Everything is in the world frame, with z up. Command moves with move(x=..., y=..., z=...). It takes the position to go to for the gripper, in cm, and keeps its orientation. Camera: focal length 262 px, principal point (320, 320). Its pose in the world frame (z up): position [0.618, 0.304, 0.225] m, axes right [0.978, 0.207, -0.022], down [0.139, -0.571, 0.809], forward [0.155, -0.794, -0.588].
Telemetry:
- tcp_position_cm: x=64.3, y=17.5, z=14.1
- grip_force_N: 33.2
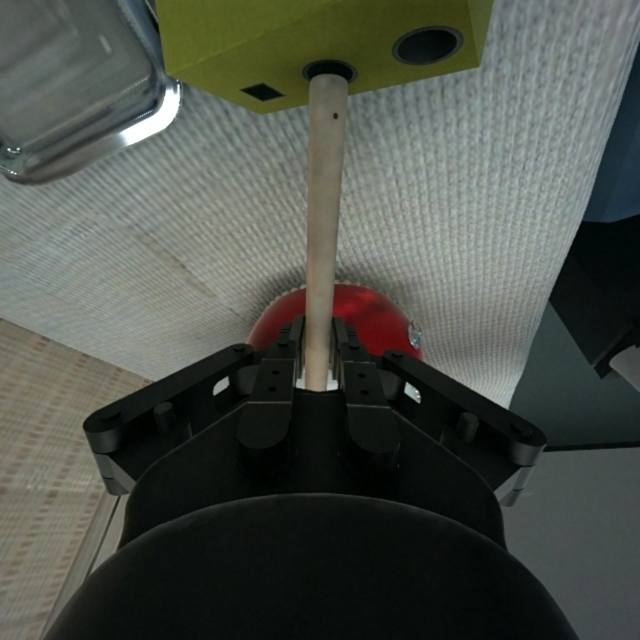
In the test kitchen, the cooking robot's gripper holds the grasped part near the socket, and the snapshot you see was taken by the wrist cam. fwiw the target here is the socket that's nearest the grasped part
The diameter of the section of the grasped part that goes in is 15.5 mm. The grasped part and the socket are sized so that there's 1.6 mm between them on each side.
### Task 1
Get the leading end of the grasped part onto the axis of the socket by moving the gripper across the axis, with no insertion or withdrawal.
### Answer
move(x=64.4, y=17.3, z=13.7)
